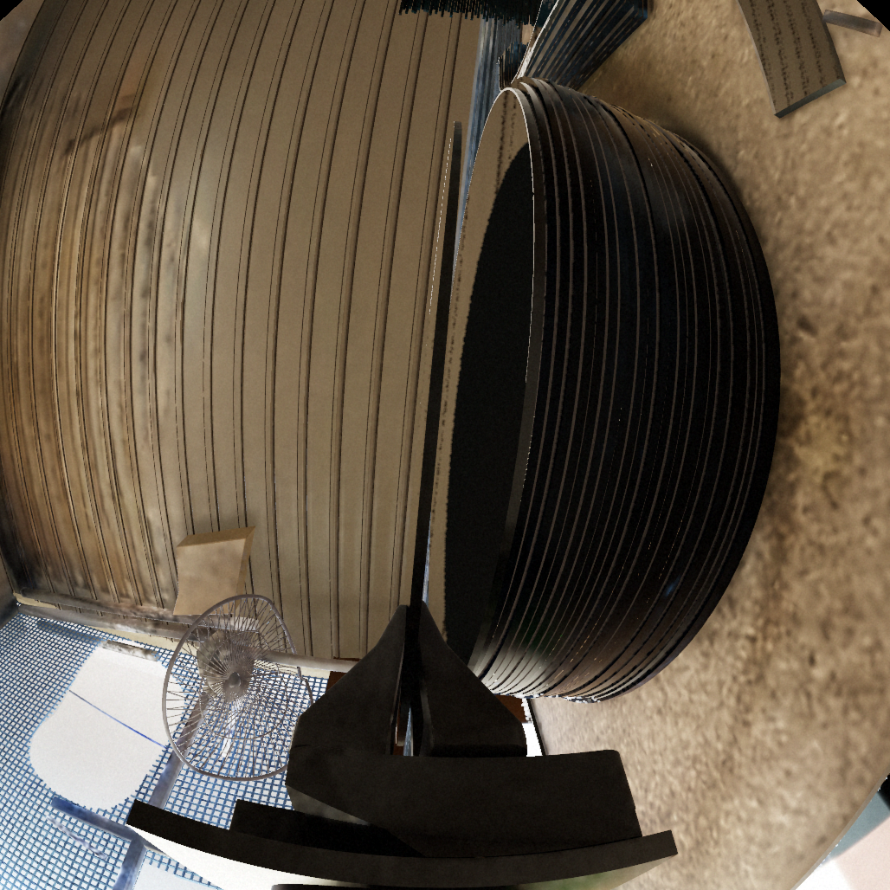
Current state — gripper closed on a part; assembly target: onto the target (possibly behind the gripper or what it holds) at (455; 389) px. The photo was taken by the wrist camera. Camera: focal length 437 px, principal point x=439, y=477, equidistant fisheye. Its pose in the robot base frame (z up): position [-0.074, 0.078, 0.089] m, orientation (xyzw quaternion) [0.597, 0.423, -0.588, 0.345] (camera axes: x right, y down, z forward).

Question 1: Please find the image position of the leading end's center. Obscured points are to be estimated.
x=423, y=433
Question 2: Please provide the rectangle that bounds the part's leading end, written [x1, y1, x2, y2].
[401, 122, 461, 744]
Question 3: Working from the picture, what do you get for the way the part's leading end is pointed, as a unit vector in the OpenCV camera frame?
[0.99, 0.09, 0.06]
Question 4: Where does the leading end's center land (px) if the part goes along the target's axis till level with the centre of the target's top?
x=451, y=435
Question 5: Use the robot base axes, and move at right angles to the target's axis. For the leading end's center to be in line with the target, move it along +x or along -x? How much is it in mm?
-x, 23.2 mm
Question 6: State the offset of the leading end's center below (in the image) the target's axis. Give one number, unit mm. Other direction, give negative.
25.4
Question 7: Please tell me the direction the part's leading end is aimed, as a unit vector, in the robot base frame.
[0.00, 0.01, -1.00]
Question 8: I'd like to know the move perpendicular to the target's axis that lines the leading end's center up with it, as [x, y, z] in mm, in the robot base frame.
[-23.2, 11.0, 0.0]
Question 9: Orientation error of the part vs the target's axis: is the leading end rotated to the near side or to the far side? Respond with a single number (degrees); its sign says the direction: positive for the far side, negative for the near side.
0
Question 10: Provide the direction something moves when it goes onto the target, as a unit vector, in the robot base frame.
[0.00, 0.00, -1.00]
